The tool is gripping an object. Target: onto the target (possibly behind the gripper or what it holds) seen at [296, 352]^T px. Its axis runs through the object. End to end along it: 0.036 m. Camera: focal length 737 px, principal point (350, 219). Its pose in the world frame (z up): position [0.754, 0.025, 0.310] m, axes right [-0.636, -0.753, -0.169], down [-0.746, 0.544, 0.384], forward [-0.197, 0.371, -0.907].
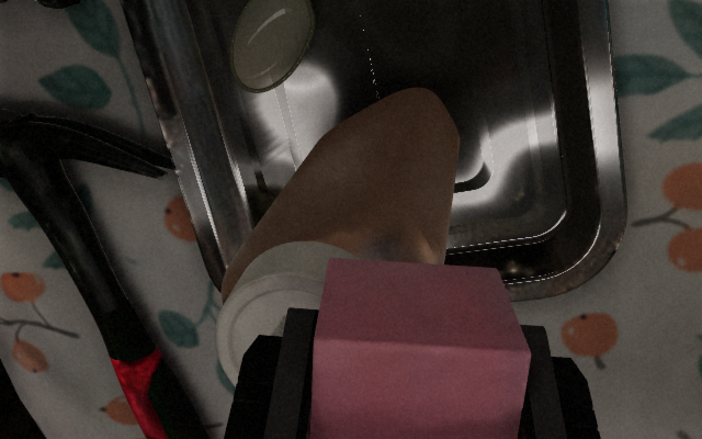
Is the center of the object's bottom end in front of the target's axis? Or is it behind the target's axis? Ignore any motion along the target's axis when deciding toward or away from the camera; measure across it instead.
In front
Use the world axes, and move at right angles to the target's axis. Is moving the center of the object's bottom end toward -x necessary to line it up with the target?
No
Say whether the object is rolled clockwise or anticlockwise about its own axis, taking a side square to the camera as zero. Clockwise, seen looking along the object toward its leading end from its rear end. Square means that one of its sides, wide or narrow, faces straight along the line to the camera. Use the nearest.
Clockwise
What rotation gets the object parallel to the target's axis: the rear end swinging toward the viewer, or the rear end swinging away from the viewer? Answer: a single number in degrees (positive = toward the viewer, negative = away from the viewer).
-6
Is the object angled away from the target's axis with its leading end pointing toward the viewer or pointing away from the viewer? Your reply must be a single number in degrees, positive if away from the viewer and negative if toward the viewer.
6
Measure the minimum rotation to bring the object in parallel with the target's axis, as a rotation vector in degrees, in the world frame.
[-9, 1, 0]
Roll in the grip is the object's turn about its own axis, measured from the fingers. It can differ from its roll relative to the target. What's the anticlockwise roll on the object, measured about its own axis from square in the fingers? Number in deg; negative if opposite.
1
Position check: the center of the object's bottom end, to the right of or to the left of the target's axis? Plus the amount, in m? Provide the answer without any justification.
0.0223 m right
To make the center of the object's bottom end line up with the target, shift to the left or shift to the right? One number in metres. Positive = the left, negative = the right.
0.0223
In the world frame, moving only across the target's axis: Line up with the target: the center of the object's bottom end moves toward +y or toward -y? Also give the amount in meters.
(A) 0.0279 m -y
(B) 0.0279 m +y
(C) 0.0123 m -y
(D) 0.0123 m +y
B
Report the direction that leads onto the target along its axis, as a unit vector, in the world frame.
[0.00, 0.00, -1.00]
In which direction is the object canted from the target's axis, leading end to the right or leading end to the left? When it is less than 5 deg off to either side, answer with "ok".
Left
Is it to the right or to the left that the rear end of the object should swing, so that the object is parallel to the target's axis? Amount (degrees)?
6 deg left
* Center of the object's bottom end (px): (407, 333)
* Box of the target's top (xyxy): [213, 275, 382, 423]
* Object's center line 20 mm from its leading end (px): (411, 382)
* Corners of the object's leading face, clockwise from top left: (328, 256), (498, 266), (481, 404), (322, 395)
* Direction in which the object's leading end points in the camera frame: [0.04, -0.32, 0.95]
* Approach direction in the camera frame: [0.17, -0.38, 0.91]
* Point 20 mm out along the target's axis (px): (273, 404)
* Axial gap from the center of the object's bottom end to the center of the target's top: 0.0065 m
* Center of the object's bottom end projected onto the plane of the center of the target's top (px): (410, 317)
